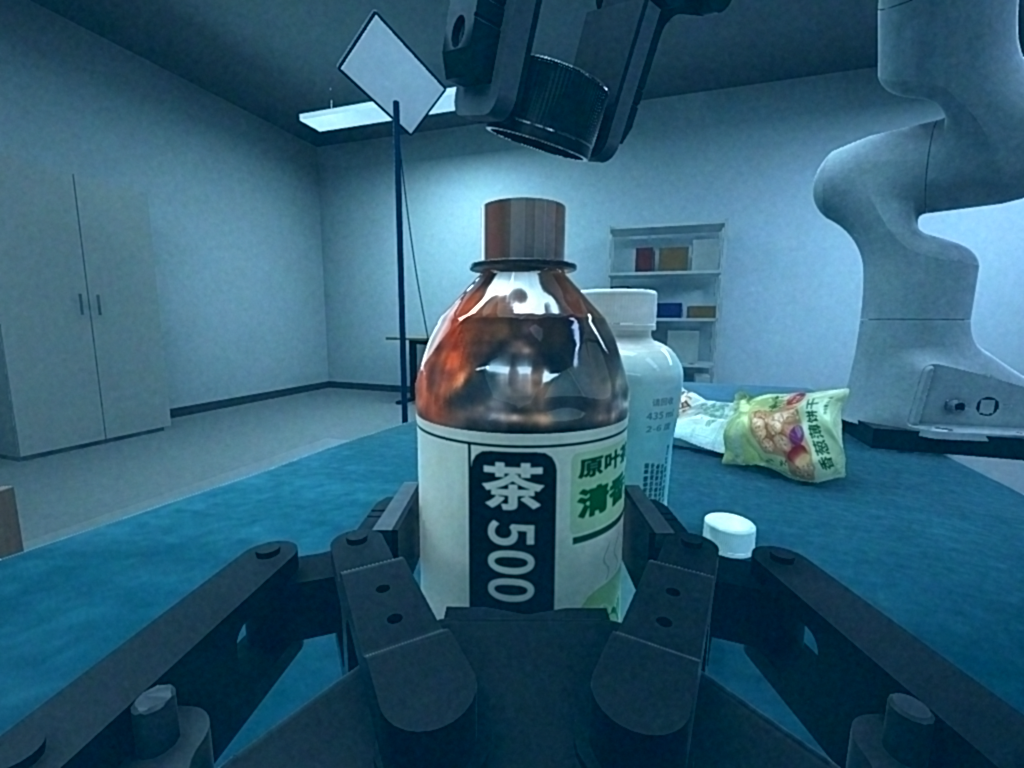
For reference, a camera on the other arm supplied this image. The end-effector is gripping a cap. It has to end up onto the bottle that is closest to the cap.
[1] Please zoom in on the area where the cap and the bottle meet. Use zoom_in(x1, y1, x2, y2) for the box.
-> zoom_in(410, 30, 630, 250)
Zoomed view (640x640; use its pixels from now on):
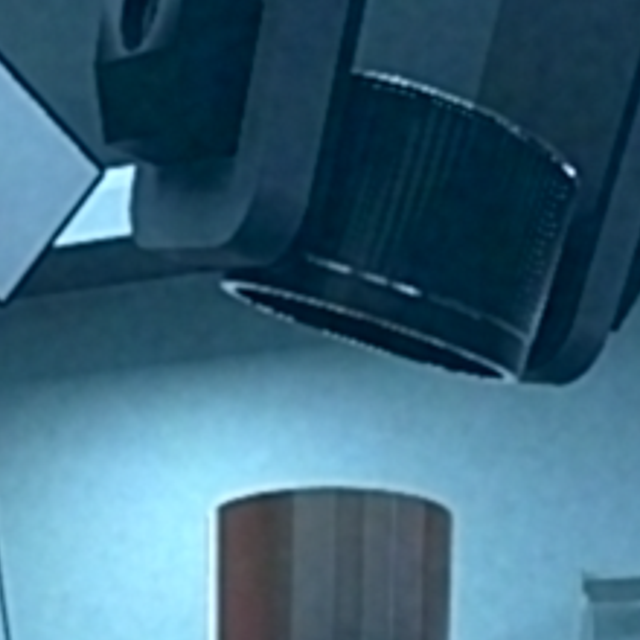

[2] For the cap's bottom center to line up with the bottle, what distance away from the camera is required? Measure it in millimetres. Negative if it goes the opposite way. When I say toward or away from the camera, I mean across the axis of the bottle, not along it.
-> 5.9

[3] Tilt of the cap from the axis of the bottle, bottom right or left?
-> left

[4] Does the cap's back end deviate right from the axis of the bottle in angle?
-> yes

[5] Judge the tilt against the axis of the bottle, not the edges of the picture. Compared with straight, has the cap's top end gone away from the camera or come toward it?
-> Toward

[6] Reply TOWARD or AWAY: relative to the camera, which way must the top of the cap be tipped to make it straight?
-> AWAY
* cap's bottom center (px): (370, 334)
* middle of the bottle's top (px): (330, 520)
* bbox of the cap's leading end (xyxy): [219, 282, 518, 383]
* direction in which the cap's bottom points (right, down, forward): [-0.28, 0.87, 0.40]
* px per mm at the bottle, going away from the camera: 2.5
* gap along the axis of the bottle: 15.6 mm
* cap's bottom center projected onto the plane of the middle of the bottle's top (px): (367, 504)
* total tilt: 23 deg
